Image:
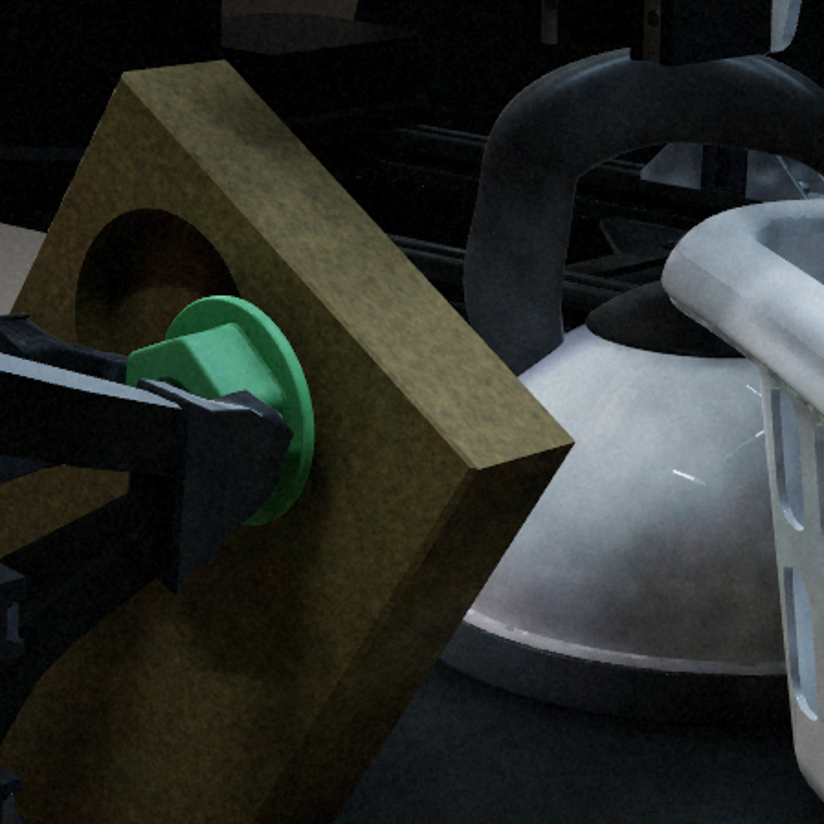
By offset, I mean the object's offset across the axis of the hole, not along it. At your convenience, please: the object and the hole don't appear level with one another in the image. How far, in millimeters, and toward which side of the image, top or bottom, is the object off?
Toward the bottom, 13.6 mm
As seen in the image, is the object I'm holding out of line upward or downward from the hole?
downward
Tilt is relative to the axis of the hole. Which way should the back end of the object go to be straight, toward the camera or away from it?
Toward the camera, by 5°.
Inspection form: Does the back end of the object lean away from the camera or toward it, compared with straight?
The back end leans 5° away from the camera.
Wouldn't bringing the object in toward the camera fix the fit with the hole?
No
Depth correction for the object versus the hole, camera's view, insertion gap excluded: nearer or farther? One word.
farther
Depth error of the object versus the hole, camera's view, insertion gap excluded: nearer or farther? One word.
nearer
